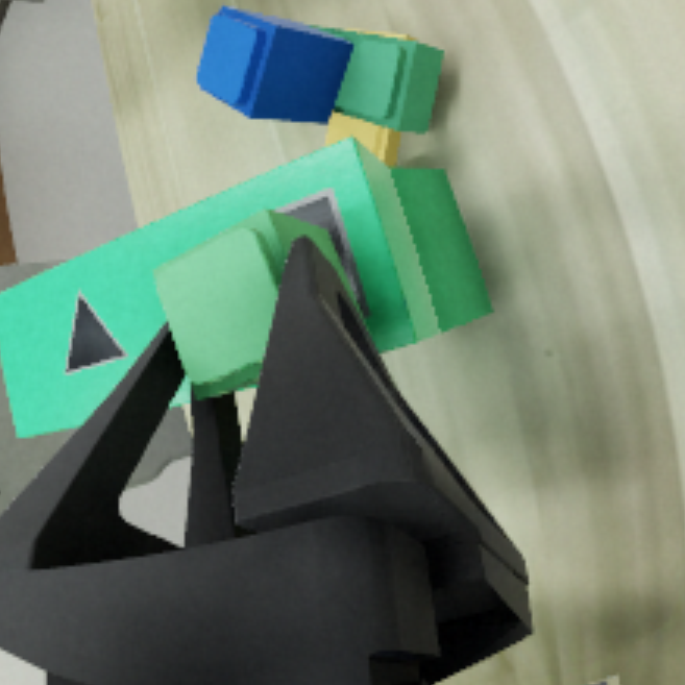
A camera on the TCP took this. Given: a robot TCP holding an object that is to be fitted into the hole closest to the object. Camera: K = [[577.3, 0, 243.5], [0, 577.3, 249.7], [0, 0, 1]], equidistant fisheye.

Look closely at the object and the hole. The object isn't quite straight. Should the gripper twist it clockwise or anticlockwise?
clockwise
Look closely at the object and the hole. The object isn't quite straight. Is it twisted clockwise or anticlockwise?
anticlockwise
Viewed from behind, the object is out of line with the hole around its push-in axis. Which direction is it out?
Counterclockwise
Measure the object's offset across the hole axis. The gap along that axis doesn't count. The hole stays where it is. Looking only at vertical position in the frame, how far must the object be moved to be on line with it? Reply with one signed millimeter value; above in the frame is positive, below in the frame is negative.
+9.5 mm
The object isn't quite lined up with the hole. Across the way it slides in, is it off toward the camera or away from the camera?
toward
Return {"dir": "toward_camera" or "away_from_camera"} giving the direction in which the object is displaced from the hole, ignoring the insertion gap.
{"dir": "toward_camera"}
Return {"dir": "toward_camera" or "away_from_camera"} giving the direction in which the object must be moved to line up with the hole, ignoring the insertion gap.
{"dir": "away_from_camera"}
